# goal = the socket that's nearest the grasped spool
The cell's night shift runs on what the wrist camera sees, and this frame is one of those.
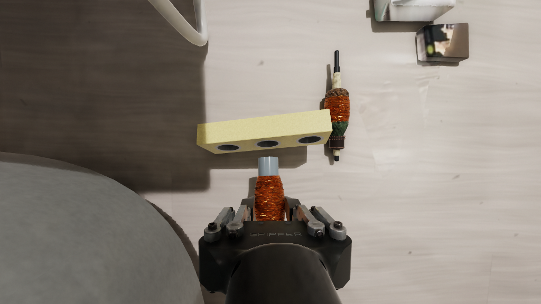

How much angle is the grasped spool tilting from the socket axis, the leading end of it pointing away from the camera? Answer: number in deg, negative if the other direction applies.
-4
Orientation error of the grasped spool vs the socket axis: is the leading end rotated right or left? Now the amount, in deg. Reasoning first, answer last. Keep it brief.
Leading end at (267, 158)
50 mm back along its center line: (269, 200)
If it were straight, that would be at (270, 200)
The difference has a component of 0.6 px left
At about 0.86 px/mm, that's 0.6 / 0.86 = 0.7 mm
Its rear end leans asin(0.7 / 50) = 1° that way, so its leading end points right
Answer: Right, 1°
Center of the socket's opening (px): (267, 144)
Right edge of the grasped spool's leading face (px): (278, 157)
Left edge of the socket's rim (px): (256, 144)
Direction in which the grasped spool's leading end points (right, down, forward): [-0.04, -0.98, 0.18]
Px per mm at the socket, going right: 0.8
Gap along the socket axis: 18.2 mm
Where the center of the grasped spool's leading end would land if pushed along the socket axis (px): (267, 144)
